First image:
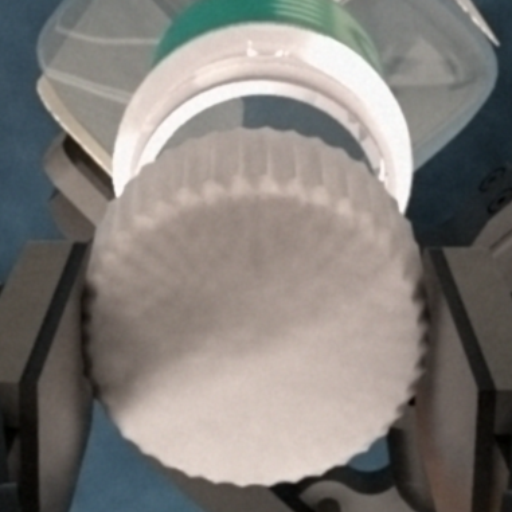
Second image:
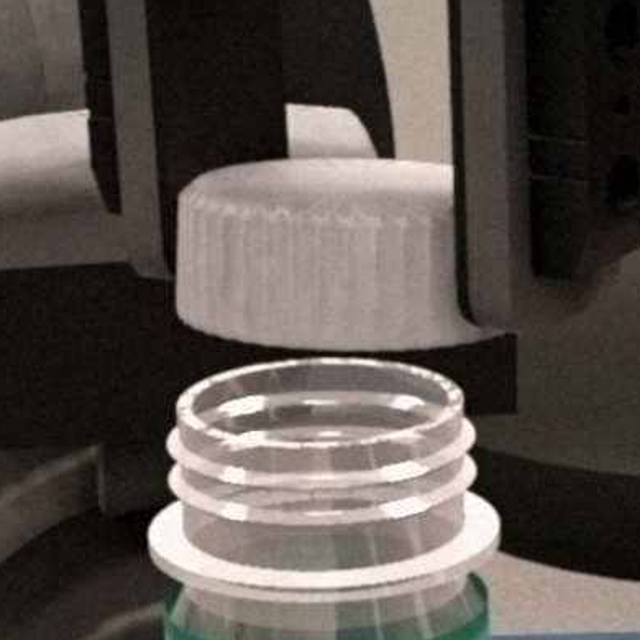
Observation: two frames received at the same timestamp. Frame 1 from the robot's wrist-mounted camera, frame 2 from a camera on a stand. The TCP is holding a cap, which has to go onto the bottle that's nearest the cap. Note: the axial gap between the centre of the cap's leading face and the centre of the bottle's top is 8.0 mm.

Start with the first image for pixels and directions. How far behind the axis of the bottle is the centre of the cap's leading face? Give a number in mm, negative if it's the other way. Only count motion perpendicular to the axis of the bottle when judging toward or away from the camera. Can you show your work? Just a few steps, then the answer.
The first image: leading end at (254, 277), bottle at (261, 207)
The second image: leading end at (350, 316), bottle at (319, 401)
Let g be the gap along the axis, d the offset away from the first image's camera, and s the offset to the right in the first image
s ≈ -0.4 mm
In the first image it looks 7.8 mm out along the axis: 0.33 g + 0.94 d = 7.8
In the second image it looks 8.9 mm out along the axis: 0.95 g + 0.25 d + 0.19 s = 8.9
Solving: g = 8.0 mm, d = 5.5 mm
Answer: +5.5

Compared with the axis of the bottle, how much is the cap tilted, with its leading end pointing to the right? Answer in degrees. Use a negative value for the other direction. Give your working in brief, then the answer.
Leading end at (254, 277)
10 mm back along its center line: (254, 323)
If it were straight, that would be at (252, 314)
The difference has a component of 2.3 px to the right
At about 9.59 px/mm, that's 2.3 / 9.59 = 0.2 mm
Its rear end leans asin(0.2 / 10) = 1° that way, so its leading end points to the left
Answer: -1

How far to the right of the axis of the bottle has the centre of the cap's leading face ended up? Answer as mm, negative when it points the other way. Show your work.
Leading end at (254, 277), bottle at (261, 207)
Gap along the axis ≈ 8.0 mm
Pushed straight on, it lands at (256, 251)
Its miss has a component of 3.1 px to the left
Scale that way ≈ 8.61 px/mm
Offset = 3.1 / 8.61 = 0.4 mm
Answer: -0.4

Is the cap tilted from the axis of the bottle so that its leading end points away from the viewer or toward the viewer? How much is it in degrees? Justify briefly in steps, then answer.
If it were straight, the cap would be seen about 22° from end-on
It's seen about 28° from end-on
Its rear end leans 28 - 22 = 6° away from the viewer, so its leading end points toward the viewer
Answer: 6° toward
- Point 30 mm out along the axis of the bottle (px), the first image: (256, 312)
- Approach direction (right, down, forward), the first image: [0.00, -0.22, 0.98]
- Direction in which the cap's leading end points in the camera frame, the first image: [-0.02, -0.32, 0.95]
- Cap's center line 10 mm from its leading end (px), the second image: (351, 222)
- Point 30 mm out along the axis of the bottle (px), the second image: (310, 124)
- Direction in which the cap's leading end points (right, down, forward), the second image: [-0.02, 0.96, 0.26]
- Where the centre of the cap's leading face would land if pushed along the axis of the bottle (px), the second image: (352, 388)

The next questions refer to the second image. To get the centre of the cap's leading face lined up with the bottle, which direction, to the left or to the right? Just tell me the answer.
Left

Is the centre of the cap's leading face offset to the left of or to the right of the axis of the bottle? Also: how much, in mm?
3.5 mm right
